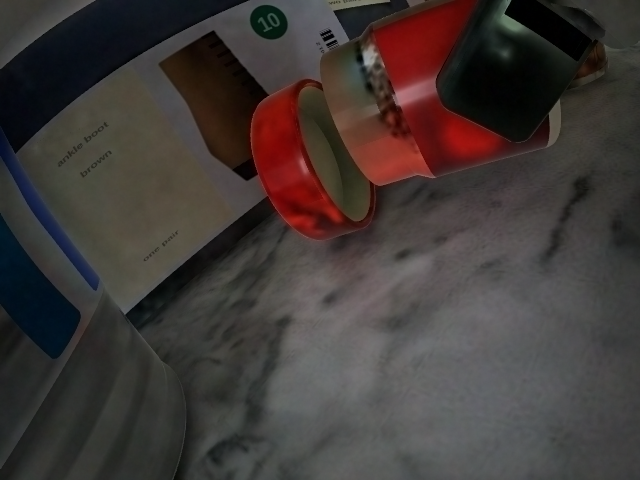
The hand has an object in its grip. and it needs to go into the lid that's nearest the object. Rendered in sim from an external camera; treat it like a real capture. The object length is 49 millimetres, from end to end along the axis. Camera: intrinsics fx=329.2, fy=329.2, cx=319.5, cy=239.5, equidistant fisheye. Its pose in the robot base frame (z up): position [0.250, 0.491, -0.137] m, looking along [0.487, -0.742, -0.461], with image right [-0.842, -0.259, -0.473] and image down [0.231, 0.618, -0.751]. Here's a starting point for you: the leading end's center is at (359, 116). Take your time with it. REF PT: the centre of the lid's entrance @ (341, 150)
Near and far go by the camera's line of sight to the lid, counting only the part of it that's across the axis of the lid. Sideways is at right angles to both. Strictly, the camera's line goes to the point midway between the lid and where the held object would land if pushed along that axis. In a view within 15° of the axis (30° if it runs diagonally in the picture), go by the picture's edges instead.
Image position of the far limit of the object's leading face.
(375, 112)
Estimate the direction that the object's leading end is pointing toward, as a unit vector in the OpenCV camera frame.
[-0.84, 0.22, 0.49]
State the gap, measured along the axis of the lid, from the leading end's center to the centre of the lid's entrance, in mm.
6.4 mm
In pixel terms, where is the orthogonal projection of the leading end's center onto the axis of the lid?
(362, 142)
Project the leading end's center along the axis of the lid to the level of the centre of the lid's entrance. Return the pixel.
(339, 125)
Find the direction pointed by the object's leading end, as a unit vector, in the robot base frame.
[1.00, -0.01, 0.01]
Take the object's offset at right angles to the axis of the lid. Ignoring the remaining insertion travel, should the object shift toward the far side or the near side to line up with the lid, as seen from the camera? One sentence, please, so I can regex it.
It should shift toward the near side.
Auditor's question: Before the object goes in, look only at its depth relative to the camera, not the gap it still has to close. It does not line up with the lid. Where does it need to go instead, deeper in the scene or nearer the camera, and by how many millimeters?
Nearer the camera, 6.2 mm
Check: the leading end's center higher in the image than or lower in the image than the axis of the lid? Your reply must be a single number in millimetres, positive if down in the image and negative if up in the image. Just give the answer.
-6.8
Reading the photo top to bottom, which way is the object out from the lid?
Toward the top
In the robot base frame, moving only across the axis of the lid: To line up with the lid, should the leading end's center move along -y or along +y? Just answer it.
+y
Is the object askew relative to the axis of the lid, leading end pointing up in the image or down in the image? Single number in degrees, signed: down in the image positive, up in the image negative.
-0.8
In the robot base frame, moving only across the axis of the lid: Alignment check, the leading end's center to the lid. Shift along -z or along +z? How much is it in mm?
-z, 5.1 mm
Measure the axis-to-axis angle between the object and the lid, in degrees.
0.9 degrees
